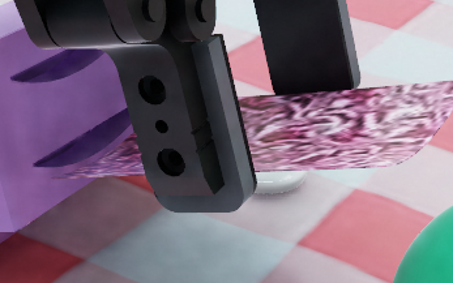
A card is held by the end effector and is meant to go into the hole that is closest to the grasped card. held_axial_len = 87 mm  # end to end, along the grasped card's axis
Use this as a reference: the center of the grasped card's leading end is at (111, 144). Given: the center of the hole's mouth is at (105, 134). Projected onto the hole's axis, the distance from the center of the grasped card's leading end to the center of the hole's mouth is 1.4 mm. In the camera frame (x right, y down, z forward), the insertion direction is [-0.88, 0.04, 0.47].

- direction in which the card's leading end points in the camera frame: [-0.89, 0.05, 0.46]
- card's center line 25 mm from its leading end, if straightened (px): (196, 139)
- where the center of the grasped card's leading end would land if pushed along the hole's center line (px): (107, 144)

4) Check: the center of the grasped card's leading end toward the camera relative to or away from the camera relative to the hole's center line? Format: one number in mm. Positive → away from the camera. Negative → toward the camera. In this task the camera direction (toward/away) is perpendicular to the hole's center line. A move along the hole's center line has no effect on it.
0.5

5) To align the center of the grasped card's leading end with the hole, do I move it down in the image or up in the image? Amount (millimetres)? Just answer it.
2.6 mm up

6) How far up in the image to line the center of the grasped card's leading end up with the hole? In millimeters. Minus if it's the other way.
2.6

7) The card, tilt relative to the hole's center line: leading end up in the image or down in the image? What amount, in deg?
0 degrees

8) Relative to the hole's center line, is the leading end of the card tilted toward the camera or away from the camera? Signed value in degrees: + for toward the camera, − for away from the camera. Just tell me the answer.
1
